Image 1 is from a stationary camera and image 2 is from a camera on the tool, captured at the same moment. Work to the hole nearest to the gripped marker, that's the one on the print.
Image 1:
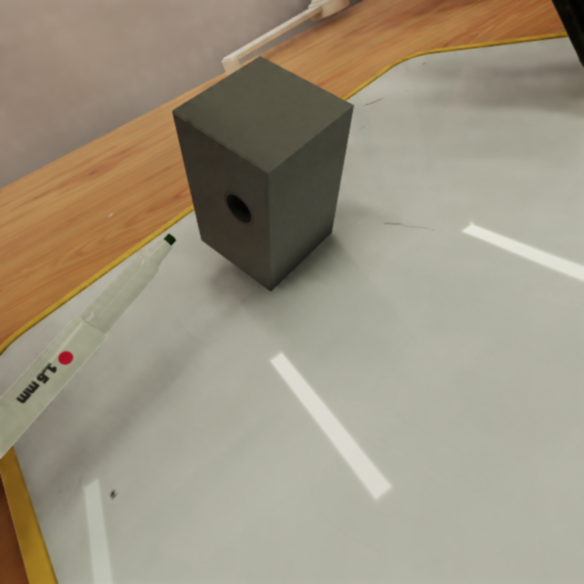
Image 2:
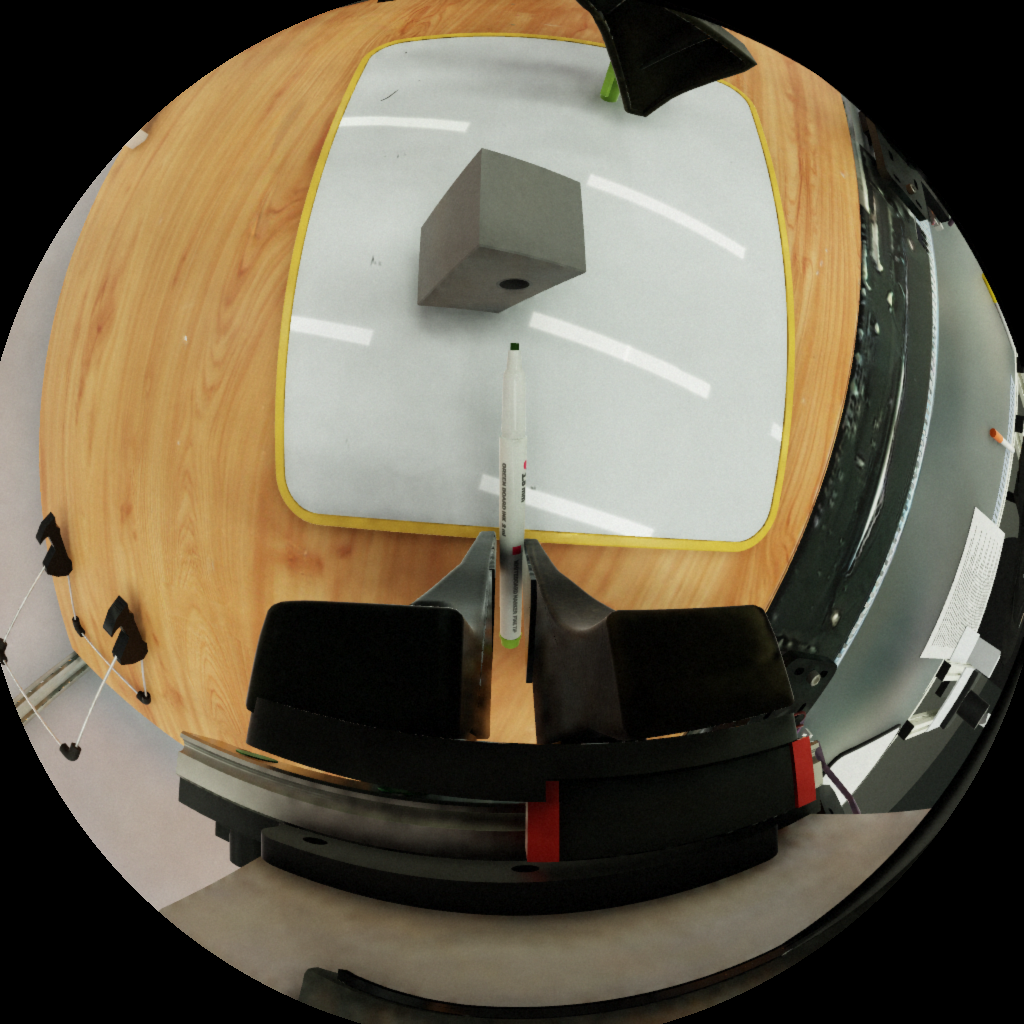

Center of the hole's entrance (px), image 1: (238, 208)
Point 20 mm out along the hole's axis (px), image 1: (193, 246)
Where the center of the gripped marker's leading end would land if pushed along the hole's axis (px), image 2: (514, 278)
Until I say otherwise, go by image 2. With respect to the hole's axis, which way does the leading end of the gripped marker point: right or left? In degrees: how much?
Right, 1°
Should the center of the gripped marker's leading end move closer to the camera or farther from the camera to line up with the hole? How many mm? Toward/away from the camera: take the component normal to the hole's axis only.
Farther, 6 mm
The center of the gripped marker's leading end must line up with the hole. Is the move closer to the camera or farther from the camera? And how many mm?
Farther, 6 mm
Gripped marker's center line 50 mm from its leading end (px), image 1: (44, 378)
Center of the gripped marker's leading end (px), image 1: (172, 237)
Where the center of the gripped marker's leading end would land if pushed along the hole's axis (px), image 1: (230, 191)
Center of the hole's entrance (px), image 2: (514, 284)
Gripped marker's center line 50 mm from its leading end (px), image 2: (512, 482)
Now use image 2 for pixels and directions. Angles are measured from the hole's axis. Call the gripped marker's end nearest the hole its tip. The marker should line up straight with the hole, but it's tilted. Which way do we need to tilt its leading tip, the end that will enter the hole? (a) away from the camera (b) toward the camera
a
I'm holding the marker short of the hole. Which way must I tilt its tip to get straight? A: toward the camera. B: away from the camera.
B
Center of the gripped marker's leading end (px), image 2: (514, 343)
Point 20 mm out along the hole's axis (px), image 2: (514, 335)
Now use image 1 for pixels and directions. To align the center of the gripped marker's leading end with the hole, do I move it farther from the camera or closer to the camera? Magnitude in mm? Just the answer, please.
Farther, 3 mm
